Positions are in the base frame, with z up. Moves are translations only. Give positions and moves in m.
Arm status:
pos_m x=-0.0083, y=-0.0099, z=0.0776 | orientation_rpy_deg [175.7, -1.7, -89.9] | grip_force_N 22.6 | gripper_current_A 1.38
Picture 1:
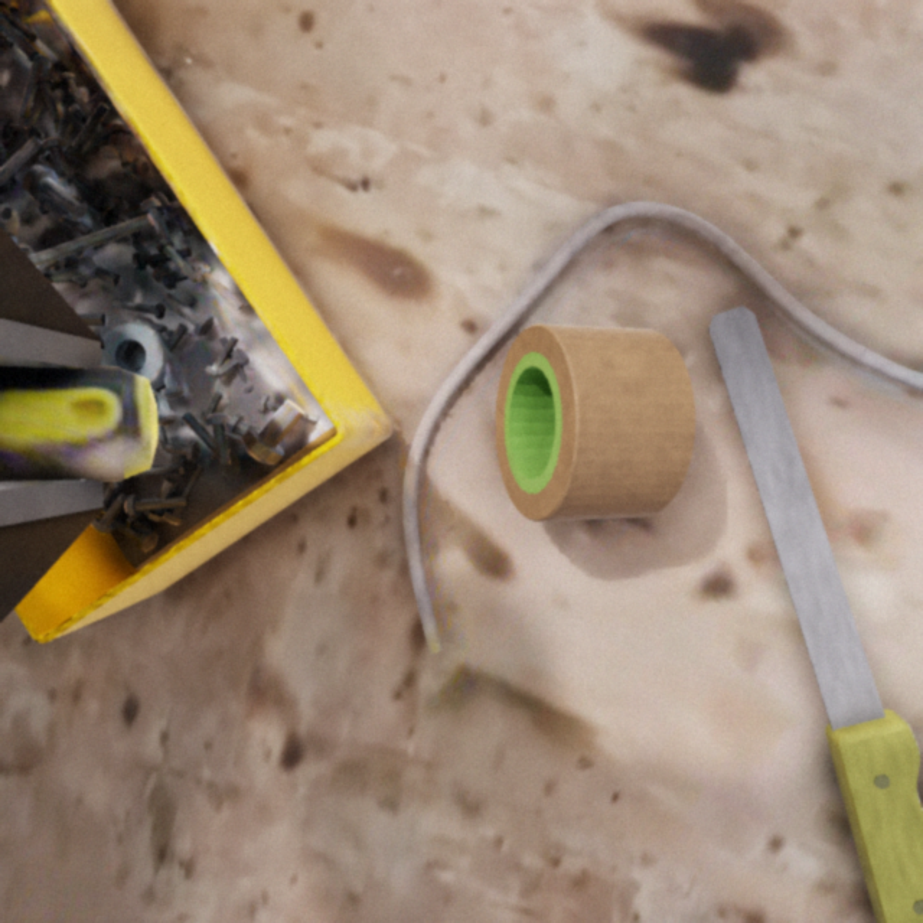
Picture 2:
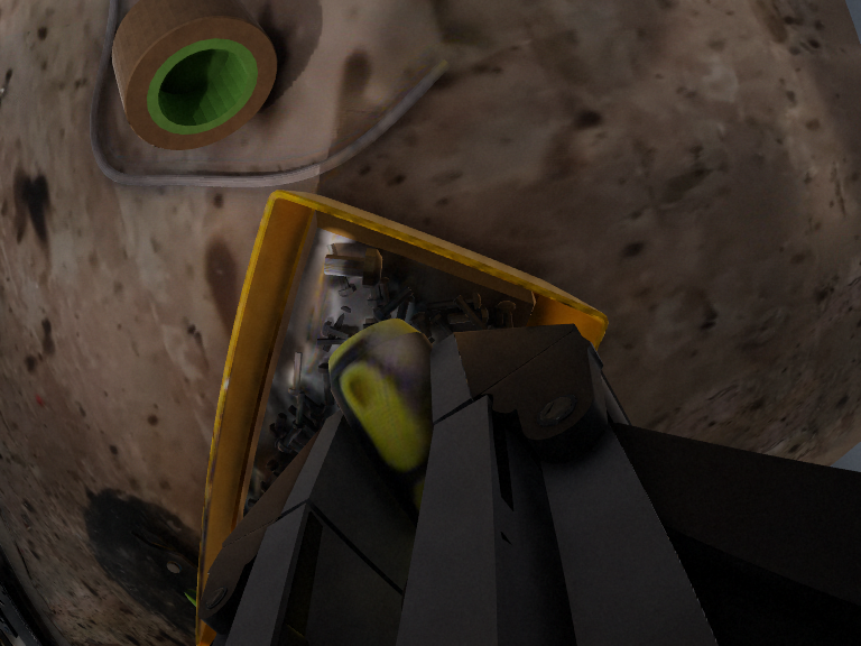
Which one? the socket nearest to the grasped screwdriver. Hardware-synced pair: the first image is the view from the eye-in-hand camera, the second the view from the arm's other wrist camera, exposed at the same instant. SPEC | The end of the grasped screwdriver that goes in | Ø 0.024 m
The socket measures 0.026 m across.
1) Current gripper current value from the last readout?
1.38 A
